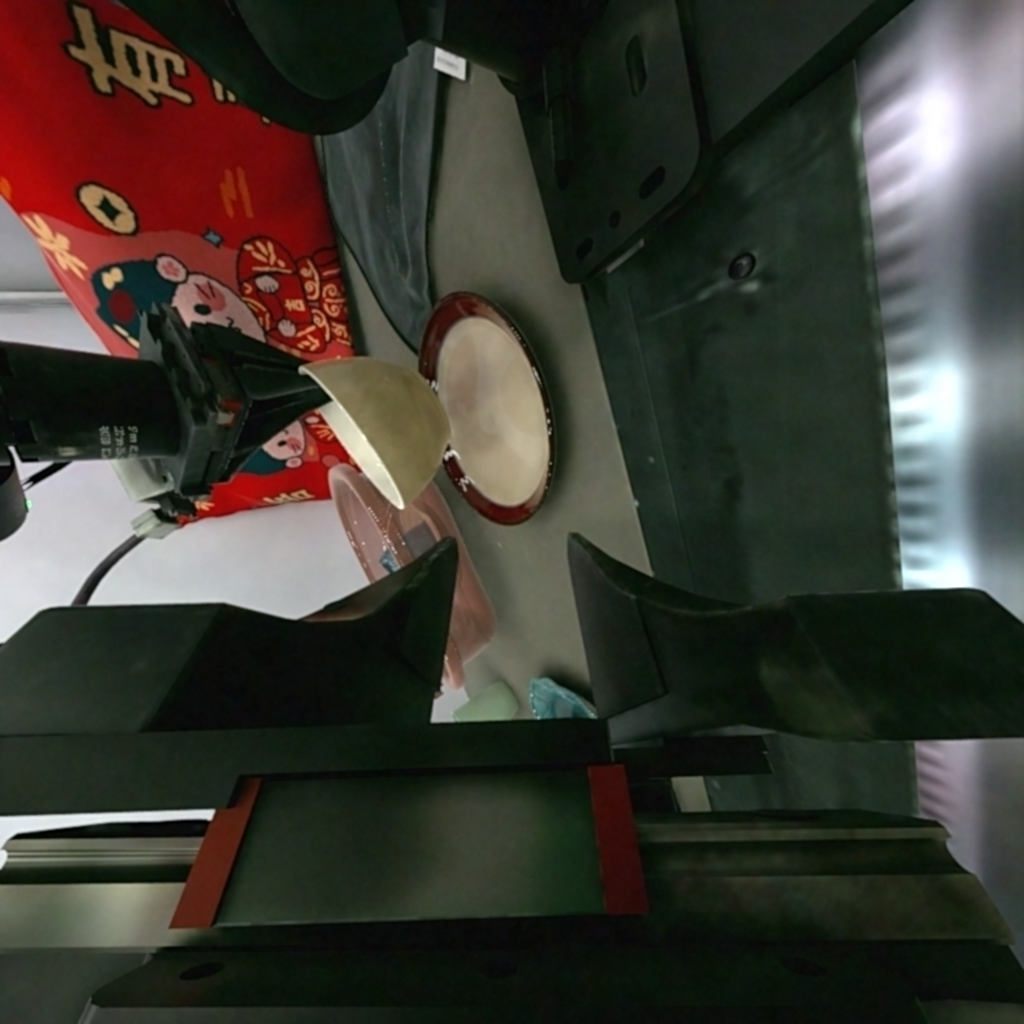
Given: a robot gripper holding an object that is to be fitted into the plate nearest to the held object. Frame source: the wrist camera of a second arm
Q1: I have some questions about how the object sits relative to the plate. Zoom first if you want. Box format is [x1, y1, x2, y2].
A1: [240, 90, 810, 660]
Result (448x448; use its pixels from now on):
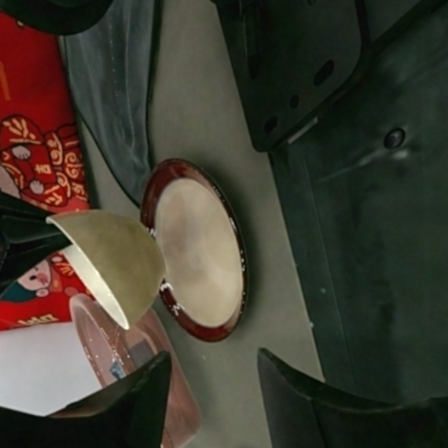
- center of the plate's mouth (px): (182, 263)
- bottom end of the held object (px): (145, 248)
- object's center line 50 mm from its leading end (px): (104, 271)
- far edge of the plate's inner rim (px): (149, 269)
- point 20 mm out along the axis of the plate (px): (167, 267)
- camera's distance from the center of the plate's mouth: 30.6 cm
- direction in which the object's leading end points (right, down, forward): [0.72, -0.59, 0.38]
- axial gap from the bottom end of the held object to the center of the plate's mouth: 39 mm
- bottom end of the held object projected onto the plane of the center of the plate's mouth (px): (175, 242)
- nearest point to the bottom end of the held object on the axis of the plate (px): (153, 271)
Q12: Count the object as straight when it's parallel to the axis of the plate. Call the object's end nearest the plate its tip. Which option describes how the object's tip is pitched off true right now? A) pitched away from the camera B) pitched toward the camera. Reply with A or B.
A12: B
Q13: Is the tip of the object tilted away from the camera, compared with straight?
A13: No
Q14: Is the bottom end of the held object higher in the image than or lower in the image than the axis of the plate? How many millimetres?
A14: higher, 25 mm
